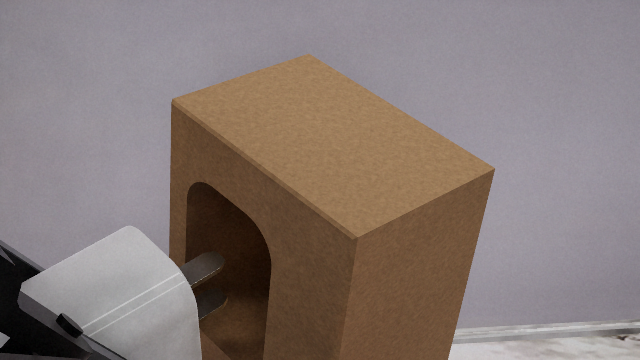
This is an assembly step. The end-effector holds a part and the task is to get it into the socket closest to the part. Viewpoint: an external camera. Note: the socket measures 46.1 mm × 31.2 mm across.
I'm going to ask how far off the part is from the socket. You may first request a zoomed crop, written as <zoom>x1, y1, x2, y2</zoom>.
<zoom>20, 10, 370, 360</zoom>
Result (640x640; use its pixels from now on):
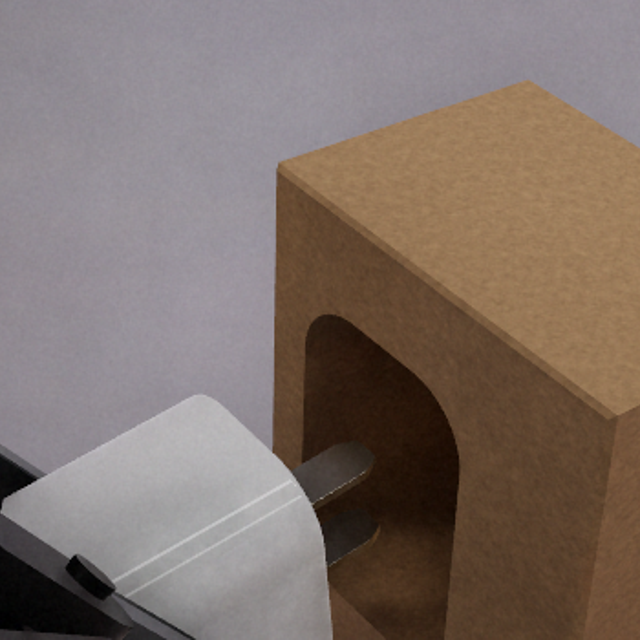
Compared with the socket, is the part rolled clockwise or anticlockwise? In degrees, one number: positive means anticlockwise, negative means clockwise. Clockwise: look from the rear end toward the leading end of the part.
-2
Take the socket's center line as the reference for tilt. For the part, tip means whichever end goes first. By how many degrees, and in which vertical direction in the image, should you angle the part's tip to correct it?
5° down
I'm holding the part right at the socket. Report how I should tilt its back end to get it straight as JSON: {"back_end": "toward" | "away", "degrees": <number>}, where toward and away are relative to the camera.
{"back_end": "toward", "degrees": 6}
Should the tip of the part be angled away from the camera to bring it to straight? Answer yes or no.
yes
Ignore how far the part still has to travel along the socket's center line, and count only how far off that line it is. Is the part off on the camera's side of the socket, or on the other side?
the camera's side
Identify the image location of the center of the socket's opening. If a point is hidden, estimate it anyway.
[374, 492]
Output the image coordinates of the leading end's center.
[369, 486]
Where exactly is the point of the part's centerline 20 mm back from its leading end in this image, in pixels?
[239, 566]
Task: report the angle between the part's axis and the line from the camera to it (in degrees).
67
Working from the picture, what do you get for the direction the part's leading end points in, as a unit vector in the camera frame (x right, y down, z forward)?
[0.74, -0.43, 0.51]
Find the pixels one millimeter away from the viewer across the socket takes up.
3.8
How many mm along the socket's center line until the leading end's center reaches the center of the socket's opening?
1 mm
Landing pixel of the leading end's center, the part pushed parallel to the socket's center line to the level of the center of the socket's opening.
[377, 482]
